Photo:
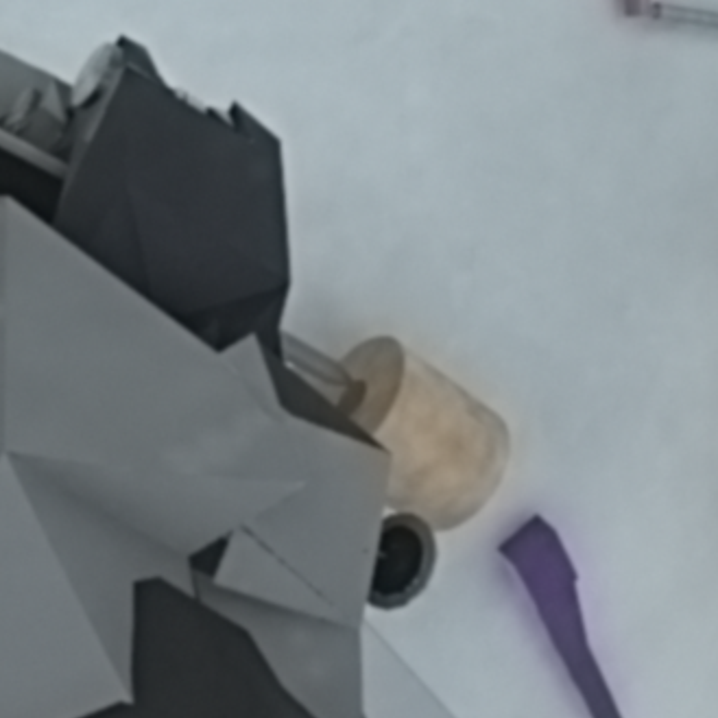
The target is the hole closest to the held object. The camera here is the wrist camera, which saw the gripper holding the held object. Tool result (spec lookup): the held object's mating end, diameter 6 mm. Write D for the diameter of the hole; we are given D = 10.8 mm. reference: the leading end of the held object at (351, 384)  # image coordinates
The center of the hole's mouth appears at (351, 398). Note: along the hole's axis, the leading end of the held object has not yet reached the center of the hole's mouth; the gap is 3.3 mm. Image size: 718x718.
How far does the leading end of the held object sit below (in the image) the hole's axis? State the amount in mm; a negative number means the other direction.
-3.0
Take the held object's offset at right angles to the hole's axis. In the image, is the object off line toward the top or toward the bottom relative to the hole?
Toward the top
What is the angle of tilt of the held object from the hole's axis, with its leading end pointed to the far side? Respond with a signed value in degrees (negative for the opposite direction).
7
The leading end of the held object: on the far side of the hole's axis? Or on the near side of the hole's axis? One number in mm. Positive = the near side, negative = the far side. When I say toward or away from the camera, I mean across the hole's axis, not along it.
1.8
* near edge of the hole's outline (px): (360, 405)
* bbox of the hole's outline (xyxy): [336, 379, 367, 418]
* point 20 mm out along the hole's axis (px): (291, 359)
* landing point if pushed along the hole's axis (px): (361, 390)
